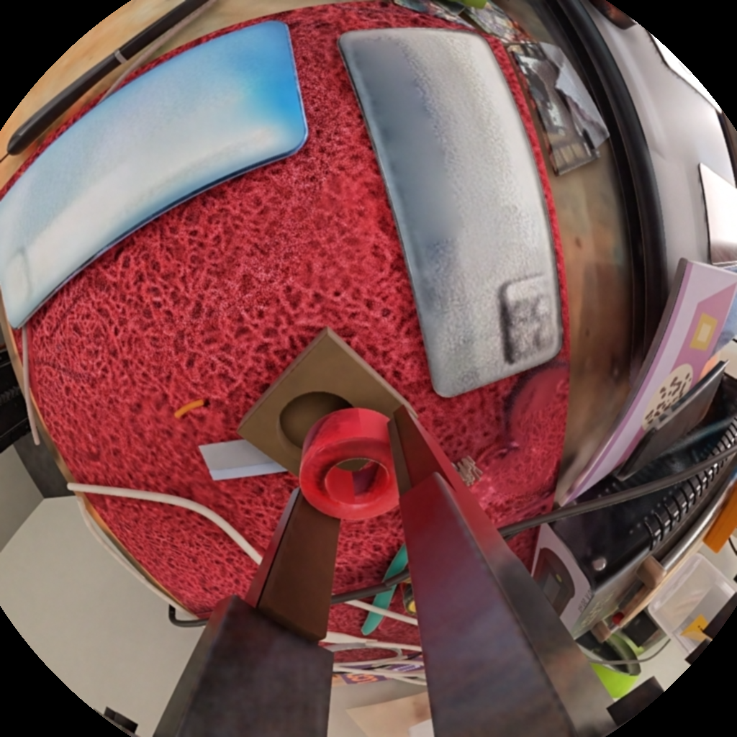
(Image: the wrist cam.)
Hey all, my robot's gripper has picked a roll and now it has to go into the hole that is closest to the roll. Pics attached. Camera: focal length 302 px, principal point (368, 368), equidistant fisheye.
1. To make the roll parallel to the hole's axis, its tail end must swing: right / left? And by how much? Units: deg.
3° right
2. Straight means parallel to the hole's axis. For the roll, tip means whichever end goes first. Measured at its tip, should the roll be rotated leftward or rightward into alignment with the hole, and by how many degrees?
Leftward, 3°
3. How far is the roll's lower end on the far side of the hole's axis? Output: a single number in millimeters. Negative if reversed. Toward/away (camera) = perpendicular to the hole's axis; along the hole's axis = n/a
-3.1
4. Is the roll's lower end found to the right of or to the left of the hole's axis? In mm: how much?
10.8 mm right
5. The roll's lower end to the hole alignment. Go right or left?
left
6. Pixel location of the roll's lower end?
(353, 450)
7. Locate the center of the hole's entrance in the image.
(319, 431)
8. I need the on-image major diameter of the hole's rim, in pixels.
85
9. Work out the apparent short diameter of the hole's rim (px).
74
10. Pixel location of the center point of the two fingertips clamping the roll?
(362, 471)
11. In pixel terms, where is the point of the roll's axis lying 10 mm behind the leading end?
(356, 471)
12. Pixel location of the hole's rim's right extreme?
(361, 427)
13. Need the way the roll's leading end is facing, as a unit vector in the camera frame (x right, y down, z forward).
[-0.11, -0.37, 0.92]
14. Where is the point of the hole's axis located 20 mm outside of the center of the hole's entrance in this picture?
(319, 462)
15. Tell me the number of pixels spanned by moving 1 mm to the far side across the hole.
2.4
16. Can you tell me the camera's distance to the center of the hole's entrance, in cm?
11.2 cm
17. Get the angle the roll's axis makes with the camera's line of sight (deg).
37
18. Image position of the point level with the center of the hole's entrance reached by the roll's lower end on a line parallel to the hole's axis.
(347, 420)
